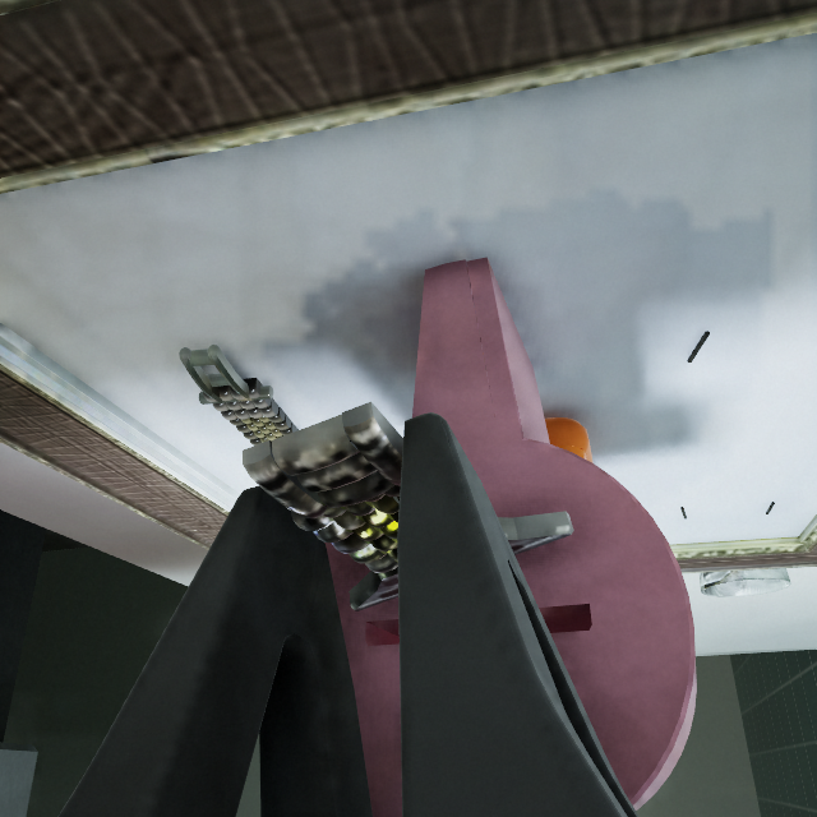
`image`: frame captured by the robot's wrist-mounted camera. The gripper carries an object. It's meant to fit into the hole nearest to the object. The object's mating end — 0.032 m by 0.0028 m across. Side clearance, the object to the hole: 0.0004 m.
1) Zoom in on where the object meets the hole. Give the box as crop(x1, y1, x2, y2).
crop(210, 280, 680, 750)
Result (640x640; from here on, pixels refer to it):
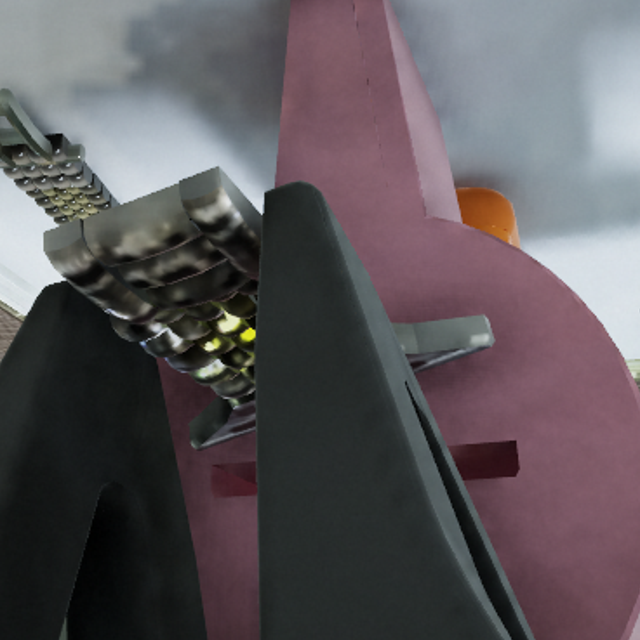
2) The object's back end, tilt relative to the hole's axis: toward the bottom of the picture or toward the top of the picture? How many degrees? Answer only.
3.9 degrees up
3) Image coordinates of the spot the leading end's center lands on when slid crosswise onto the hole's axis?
(326, 449)
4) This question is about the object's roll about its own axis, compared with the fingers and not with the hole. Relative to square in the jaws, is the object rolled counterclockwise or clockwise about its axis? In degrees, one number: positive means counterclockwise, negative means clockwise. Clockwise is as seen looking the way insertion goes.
1.0
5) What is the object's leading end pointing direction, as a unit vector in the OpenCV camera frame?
[0.48, 0.44, 0.76]
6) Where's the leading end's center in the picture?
(336, 389)
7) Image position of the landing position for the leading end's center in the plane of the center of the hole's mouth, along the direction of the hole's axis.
(366, 414)
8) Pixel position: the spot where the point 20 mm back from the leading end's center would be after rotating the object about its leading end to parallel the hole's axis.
(268, 330)
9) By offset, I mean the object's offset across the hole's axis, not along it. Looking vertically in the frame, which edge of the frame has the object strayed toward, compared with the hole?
The top edge
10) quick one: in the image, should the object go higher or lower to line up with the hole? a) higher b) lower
b
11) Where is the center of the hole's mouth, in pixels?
(357, 470)
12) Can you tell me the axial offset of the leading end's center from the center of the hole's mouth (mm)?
11.5
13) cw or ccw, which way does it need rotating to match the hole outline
cw
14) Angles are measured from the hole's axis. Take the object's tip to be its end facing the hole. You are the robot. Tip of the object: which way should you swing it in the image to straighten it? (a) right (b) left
b
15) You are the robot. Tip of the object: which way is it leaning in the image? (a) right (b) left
a
